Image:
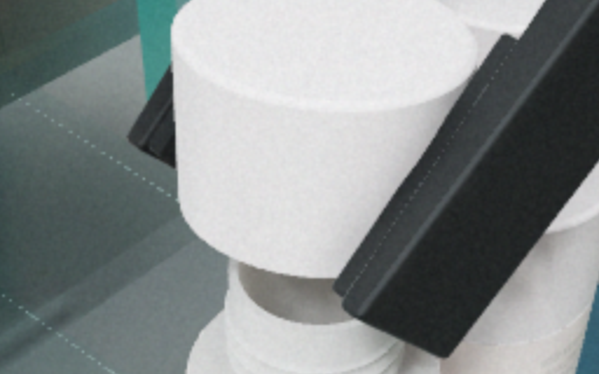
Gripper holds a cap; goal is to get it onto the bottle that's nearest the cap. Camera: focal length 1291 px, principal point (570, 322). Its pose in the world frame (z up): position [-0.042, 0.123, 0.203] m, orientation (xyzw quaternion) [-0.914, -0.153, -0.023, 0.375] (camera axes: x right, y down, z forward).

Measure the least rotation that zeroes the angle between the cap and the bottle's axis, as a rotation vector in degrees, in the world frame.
[8, 3, 0]

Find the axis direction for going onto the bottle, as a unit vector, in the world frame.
[0.00, 0.00, -1.00]

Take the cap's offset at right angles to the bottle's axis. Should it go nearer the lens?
Yes

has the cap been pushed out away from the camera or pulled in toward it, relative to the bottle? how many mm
pushed out away from the camera, 4.9 mm

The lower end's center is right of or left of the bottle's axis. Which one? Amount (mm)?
0.4 mm right

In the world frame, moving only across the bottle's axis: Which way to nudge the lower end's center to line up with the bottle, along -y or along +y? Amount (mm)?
4.7 mm -y

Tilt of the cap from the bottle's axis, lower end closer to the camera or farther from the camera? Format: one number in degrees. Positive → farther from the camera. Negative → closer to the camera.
-9

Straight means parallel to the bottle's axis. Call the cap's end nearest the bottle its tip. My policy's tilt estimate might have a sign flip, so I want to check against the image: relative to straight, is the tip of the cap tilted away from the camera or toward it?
The tip is tilted toward the camera.
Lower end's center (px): (323, 197)
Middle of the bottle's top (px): (318, 267)
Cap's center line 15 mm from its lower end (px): (326, 106)
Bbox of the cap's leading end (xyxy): [178, 126, 460, 279]
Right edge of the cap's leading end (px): (460, 203)
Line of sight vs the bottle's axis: 45°
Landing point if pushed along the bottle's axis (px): (321, 244)
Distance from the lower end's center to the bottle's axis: 4.9 mm
